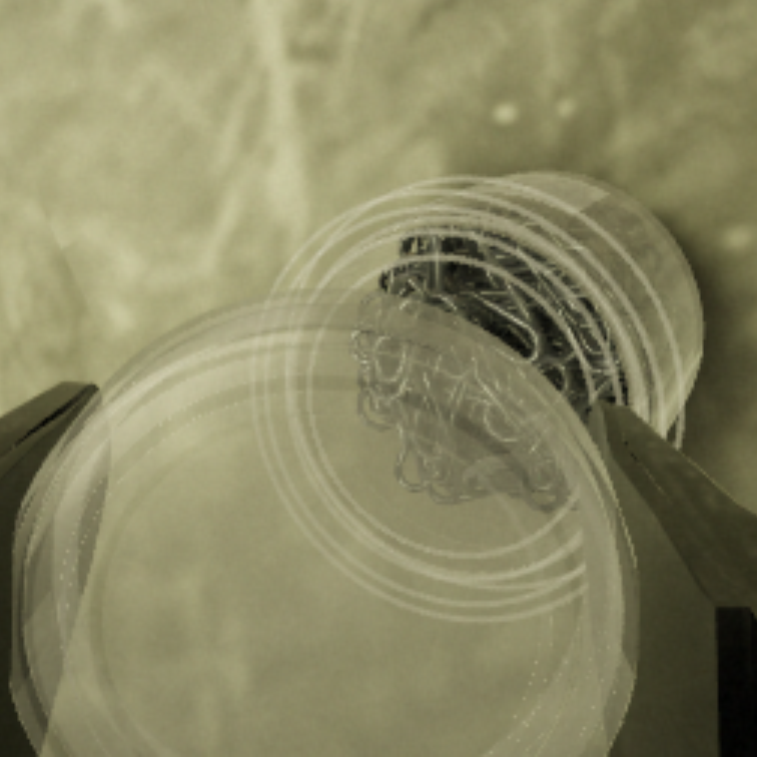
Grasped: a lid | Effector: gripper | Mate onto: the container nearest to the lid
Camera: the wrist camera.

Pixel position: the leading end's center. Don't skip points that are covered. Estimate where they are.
(331, 569)

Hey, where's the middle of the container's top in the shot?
(444, 409)

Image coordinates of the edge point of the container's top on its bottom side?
(444, 584)

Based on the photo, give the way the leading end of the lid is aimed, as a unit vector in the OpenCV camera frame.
[-0.01, -0.16, 0.99]

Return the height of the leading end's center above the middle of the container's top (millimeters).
42.7

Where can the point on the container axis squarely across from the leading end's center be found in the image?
(297, 531)

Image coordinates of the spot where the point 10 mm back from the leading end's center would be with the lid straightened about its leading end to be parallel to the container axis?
(284, 613)

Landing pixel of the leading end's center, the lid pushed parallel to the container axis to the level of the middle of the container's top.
(470, 437)

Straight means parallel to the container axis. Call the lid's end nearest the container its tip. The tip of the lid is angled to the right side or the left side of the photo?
It is angled to the left side.

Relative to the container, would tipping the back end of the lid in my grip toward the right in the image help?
No

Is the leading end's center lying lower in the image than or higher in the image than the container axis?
Lower

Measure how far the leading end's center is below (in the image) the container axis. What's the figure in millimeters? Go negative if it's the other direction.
+3.4

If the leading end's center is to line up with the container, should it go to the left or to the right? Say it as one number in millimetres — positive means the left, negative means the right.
+3.7

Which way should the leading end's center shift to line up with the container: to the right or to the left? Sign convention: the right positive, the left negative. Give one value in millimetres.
-3.7
